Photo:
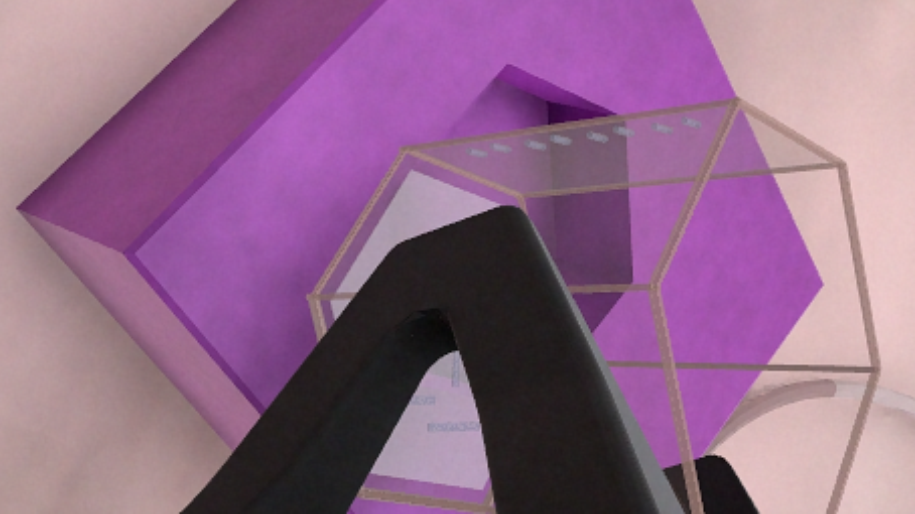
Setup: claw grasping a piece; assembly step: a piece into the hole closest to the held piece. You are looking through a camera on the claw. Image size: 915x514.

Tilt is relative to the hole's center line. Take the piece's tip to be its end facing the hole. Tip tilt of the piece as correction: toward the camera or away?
As correction, the tip should be tilted 5° away from the camera.
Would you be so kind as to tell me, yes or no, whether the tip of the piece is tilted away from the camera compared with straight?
No
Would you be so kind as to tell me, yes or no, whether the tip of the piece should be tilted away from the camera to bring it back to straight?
Yes
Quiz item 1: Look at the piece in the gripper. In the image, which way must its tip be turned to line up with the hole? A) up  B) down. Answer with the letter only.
A
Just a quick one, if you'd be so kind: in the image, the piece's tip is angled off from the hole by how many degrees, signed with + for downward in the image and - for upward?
+16°
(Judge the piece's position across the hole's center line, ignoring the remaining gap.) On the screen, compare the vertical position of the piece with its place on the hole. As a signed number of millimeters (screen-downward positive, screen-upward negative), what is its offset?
+13.2 mm
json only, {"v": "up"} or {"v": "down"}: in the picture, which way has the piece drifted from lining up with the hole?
{"v": "down"}
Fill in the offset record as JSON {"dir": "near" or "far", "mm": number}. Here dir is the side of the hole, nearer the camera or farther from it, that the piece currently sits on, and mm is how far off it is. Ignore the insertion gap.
{"dir": "near", "mm": 14.5}
